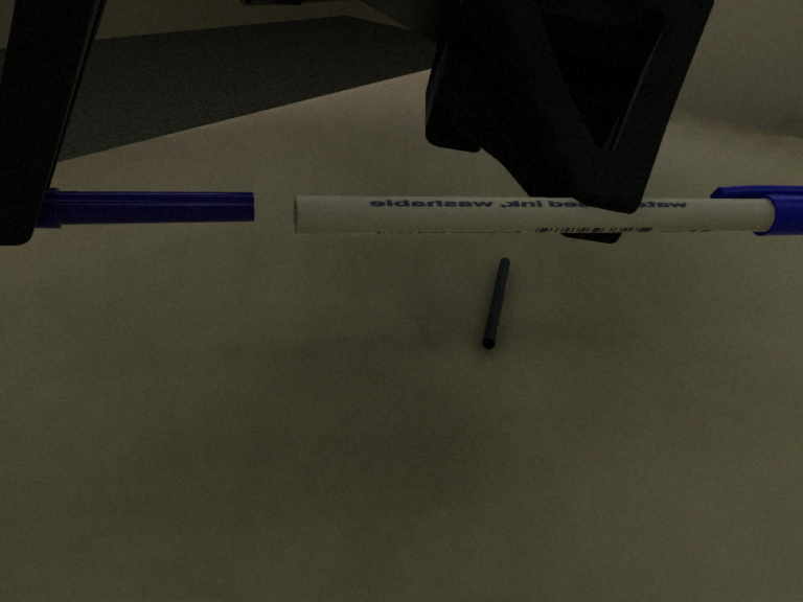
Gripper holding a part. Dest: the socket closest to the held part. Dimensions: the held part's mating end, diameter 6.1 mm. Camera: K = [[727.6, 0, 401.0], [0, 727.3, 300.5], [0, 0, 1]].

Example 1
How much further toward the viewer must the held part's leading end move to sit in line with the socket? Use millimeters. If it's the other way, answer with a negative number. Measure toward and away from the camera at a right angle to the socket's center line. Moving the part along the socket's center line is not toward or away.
-3.0

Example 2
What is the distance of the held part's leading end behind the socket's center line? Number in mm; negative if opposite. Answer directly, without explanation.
-3.0

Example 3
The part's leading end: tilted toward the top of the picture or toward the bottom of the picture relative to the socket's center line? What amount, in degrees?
up, 1°
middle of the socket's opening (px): [295, 215]
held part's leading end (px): [253, 206]
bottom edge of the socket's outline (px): [295, 231]
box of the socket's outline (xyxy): [293, 199, 297, 231]
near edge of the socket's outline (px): [297, 215]
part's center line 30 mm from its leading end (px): [95, 207]
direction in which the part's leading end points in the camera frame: [0.97, -0.04, 0.26]
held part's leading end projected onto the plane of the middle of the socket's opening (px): [297, 207]
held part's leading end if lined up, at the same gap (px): [252, 215]
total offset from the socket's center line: 3.5 mm
